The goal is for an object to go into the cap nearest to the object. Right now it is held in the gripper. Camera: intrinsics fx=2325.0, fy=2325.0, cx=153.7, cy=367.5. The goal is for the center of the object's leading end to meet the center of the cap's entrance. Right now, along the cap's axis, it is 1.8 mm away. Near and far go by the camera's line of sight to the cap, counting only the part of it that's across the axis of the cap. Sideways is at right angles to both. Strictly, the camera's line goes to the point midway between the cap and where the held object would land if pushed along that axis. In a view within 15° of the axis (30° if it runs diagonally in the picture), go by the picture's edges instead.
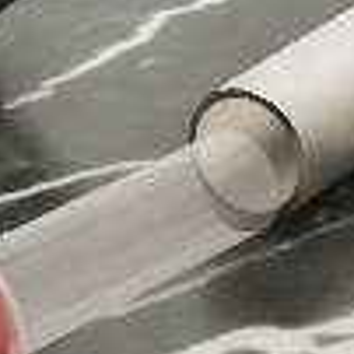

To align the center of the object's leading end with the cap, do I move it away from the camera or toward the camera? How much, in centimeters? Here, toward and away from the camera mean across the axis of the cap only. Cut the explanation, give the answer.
Toward, 0.12 cm

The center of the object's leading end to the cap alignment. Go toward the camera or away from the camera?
Toward

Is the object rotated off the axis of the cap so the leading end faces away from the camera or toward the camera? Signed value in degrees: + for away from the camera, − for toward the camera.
-5.6

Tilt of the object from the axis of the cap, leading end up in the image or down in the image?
Down

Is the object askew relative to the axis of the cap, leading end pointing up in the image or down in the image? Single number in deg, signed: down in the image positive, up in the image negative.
4.6
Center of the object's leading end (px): (237, 182)
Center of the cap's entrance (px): (246, 155)
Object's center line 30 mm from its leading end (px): (21, 292)
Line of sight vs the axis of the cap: 39.8 degrees
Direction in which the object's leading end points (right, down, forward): [0.67, -0.38, 0.64]
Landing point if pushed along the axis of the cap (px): (248, 175)
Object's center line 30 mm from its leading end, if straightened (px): (53, 303)
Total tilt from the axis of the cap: 7.2 degrees
